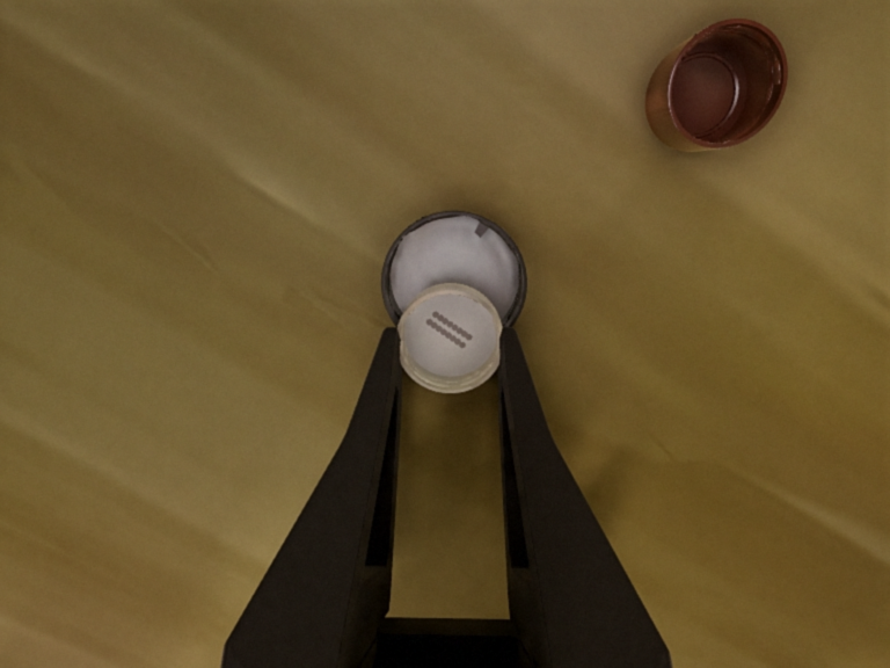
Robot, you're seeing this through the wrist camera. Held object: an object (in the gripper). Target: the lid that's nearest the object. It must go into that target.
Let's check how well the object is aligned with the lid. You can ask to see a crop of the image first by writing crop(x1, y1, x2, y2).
crop(320, 150, 660, 490)
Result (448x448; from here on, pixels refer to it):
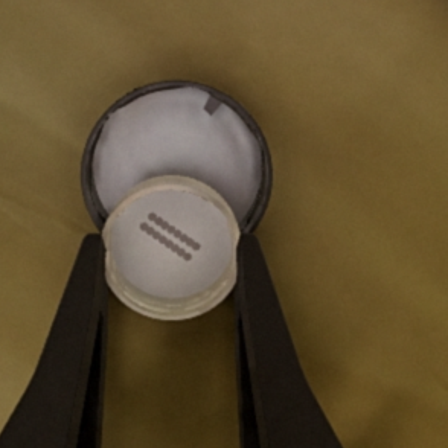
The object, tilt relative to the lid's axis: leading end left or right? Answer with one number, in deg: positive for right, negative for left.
0
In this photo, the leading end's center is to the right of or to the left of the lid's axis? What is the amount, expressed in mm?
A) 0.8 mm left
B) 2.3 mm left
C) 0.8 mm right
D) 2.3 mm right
A
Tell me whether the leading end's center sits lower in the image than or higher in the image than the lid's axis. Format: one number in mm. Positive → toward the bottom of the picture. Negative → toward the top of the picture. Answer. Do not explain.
13.3
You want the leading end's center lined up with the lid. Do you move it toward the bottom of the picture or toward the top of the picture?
Up
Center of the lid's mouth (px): [176, 179]
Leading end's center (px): [171, 239]
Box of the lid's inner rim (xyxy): [84, 85, 267, 265]
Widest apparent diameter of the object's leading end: 133 px
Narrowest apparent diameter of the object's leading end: 126 px
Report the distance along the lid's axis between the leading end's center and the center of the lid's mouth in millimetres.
Hard to tell from nearly end-on: probably 0 to 8 mm. A side view would help.
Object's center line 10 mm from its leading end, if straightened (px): [170, 253]
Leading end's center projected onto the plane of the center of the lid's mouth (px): [172, 236]
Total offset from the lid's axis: 13.4 mm
